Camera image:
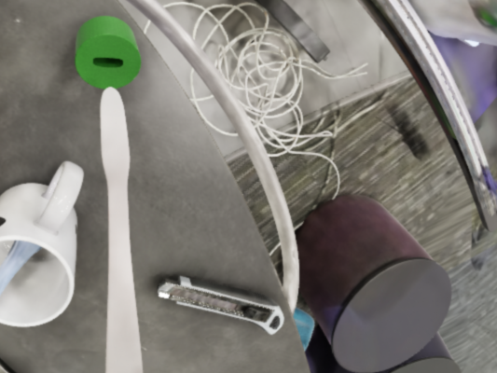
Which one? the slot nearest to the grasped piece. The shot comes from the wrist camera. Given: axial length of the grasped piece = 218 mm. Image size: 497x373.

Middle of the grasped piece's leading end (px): (110, 88)
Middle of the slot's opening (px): (108, 62)
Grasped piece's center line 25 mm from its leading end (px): (112, 112)
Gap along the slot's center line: 32 mm
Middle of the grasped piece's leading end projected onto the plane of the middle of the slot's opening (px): (108, 68)
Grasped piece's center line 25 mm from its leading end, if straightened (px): (112, 106)
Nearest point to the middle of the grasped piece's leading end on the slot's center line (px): (110, 82)
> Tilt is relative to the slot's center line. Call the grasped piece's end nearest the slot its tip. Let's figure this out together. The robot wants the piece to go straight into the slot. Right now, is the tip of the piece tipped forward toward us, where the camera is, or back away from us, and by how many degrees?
Forward toward us, 10 degrees.
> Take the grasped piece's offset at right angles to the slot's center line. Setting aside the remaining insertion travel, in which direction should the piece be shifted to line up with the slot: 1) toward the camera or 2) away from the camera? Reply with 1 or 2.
1
